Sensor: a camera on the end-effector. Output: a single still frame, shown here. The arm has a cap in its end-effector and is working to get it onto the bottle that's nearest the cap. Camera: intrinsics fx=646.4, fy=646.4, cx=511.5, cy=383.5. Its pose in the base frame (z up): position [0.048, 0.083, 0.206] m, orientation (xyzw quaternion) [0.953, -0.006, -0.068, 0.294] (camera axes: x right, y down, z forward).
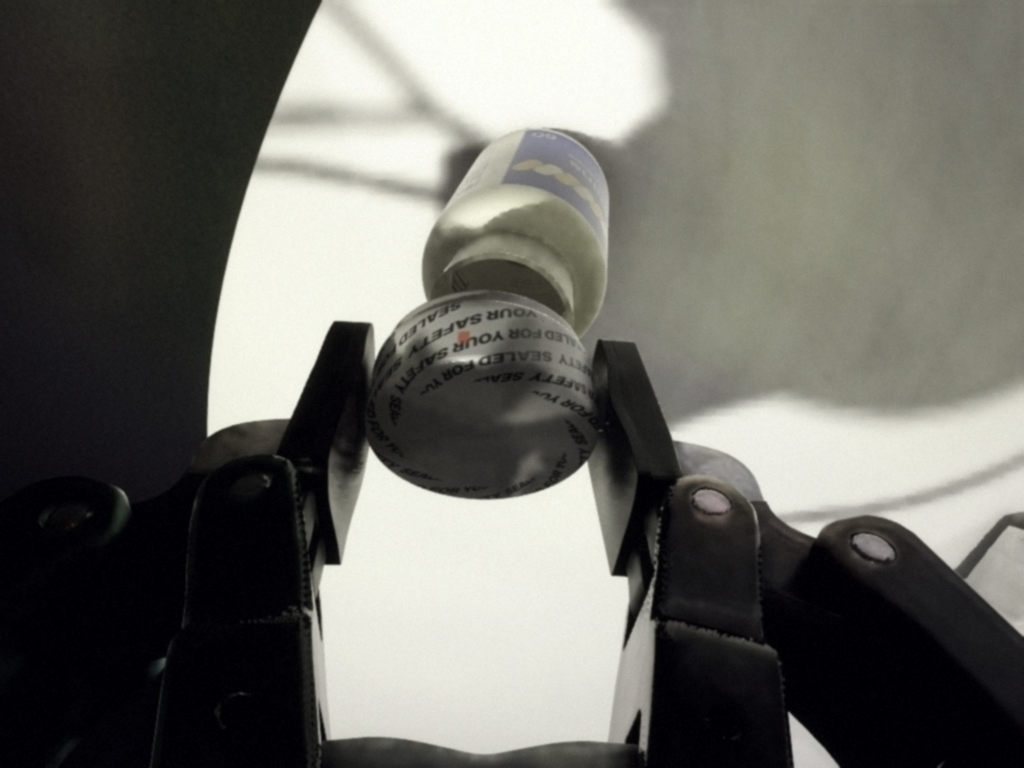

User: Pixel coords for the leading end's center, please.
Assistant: (484,365)
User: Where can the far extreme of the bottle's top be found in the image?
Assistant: (481,381)
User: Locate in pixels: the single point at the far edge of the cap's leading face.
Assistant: (463,424)
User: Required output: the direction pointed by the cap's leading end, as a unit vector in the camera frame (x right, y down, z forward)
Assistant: [0.00, -0.75, 0.66]
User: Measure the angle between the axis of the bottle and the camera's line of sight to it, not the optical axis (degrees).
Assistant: 30.2 deg
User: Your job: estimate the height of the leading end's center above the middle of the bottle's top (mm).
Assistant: 23.7 mm
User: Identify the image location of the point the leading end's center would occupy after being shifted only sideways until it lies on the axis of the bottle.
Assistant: (481,383)
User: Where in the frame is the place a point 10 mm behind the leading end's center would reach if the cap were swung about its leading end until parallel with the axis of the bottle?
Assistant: (475,395)
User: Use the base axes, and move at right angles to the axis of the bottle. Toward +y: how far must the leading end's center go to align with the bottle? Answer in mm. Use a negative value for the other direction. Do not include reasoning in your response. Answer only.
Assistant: -4.1
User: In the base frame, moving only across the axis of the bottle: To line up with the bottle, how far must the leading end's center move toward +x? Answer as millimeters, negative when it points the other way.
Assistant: -0.9
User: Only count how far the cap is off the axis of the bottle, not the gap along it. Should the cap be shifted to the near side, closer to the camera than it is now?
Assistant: No
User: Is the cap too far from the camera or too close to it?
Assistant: Too close to the camera, by 4.1 mm.
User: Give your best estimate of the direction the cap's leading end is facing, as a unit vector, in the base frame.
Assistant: [-0.11, 0.25, -0.96]
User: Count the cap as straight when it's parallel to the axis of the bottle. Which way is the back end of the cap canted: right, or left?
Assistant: It's canted right.
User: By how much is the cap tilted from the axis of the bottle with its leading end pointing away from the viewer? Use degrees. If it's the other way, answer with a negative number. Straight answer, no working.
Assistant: -11.7
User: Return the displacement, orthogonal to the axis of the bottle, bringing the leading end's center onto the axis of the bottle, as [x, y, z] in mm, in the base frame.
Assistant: [-0.9, -4.1, 0.0]
